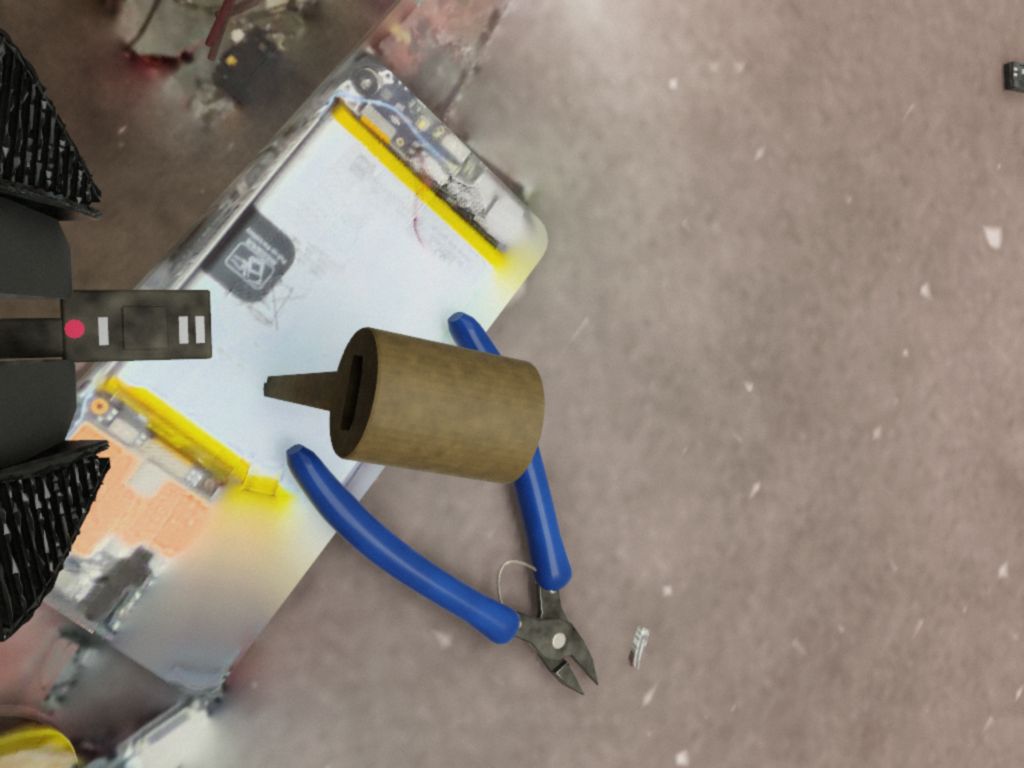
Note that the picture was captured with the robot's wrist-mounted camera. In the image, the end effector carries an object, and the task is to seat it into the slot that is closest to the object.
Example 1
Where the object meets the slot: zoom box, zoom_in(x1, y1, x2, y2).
zoom_in(0, 20, 590, 610)
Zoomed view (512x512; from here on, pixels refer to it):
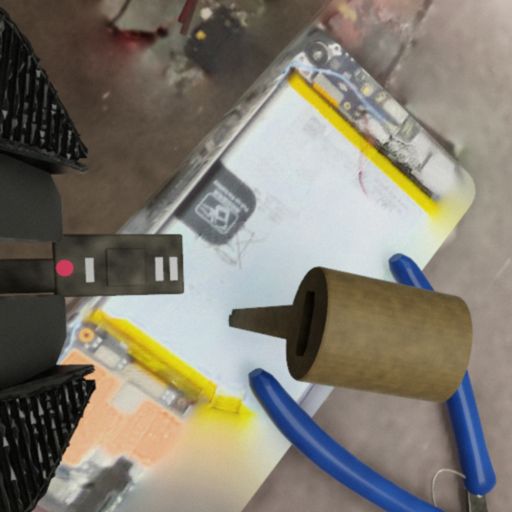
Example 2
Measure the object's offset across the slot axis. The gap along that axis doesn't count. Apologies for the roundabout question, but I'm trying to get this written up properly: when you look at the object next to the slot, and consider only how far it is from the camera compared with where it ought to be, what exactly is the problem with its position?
It's too close to the camera
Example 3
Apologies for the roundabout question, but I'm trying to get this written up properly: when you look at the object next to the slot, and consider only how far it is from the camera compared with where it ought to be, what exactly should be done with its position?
Move it farther from the camera
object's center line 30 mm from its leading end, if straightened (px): [34, 234]
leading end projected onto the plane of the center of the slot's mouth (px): [315, 291]
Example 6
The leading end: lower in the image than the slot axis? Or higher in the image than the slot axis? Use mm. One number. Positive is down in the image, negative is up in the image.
-8
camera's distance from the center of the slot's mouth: 22.3 cm
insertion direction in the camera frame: [0.88, 0.18, 0.45]
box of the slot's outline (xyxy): [295, 290, 314, 356]
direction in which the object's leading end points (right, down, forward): [0.90, -0.04, 0.44]
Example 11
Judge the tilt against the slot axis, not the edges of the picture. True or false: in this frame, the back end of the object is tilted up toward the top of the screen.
False
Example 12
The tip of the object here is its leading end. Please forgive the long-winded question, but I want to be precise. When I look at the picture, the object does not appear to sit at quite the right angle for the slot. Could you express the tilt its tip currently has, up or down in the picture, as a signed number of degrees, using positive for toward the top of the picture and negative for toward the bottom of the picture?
+13°
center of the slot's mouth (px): [305, 323]
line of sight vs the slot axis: 71°
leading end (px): [182, 264]
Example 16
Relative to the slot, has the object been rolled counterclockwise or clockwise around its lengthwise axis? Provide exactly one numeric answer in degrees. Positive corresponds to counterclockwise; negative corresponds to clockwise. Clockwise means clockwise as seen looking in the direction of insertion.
-2
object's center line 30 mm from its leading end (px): [32, 266]
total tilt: 13°
